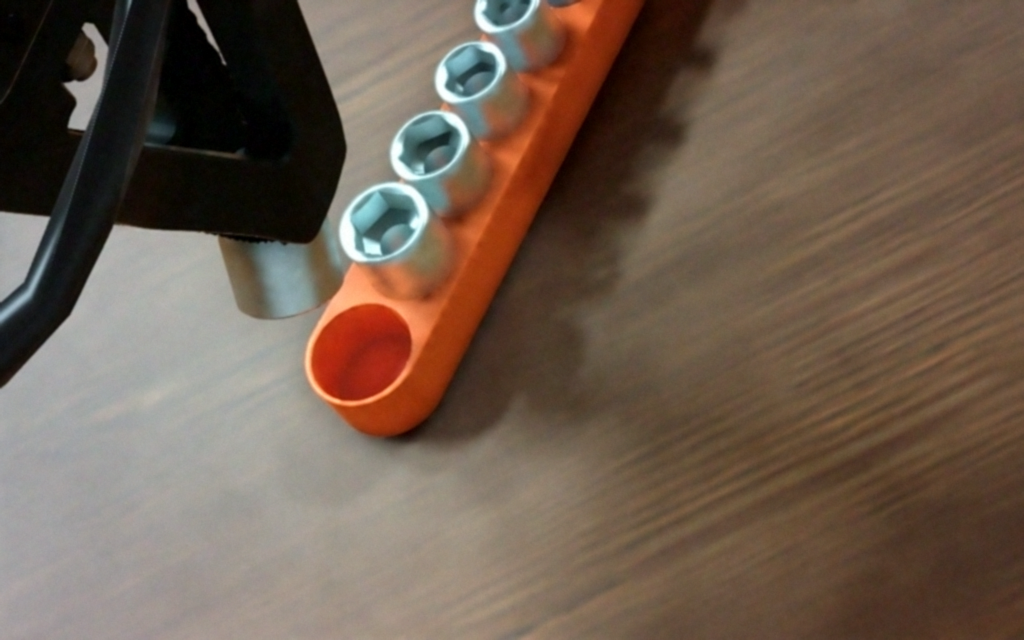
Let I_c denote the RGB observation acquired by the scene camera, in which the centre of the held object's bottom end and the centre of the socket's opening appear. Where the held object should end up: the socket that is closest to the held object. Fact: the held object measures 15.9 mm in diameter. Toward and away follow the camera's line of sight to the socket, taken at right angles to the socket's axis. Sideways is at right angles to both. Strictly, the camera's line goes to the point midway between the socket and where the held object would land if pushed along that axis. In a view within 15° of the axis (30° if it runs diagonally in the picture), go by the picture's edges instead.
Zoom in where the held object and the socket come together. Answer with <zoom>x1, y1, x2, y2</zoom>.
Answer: <zoom>210, 170, 500, 460</zoom>
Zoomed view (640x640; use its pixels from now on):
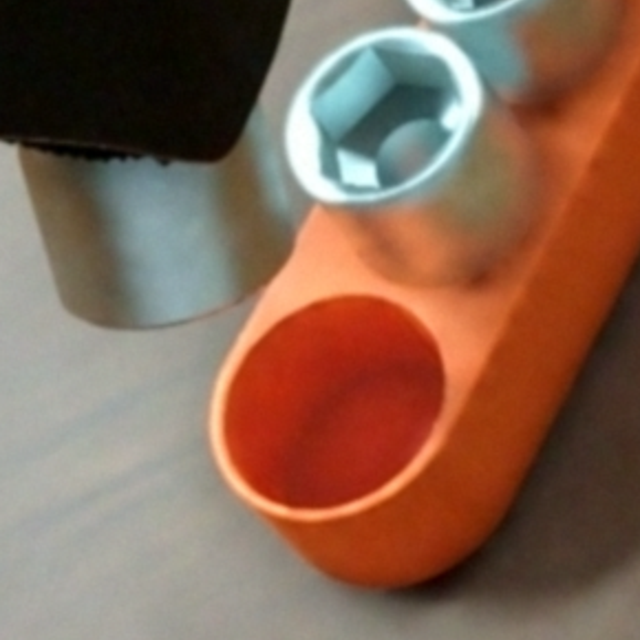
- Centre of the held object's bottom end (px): (179, 272)
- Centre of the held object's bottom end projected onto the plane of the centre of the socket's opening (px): (288, 394)
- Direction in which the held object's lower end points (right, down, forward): [0.20, 0.86, 0.47]
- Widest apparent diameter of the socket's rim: 239 px
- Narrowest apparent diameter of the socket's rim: 193 px

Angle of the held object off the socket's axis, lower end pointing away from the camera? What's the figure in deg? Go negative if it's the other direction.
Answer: -23

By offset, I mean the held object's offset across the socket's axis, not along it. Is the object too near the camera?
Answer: No

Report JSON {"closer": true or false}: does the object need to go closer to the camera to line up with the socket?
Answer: {"closer": true}
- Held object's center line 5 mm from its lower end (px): (160, 204)
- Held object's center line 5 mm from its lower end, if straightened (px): (147, 235)
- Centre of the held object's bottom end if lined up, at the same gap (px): (225, 279)
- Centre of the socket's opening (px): (333, 401)

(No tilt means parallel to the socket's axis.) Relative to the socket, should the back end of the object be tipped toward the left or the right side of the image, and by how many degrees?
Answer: Toward the left side, 23 degrees

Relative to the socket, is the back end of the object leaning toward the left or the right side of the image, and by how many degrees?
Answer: Toward the right side, 23 degrees
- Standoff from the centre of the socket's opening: 18 mm
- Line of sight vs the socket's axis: 36°
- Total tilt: 32°
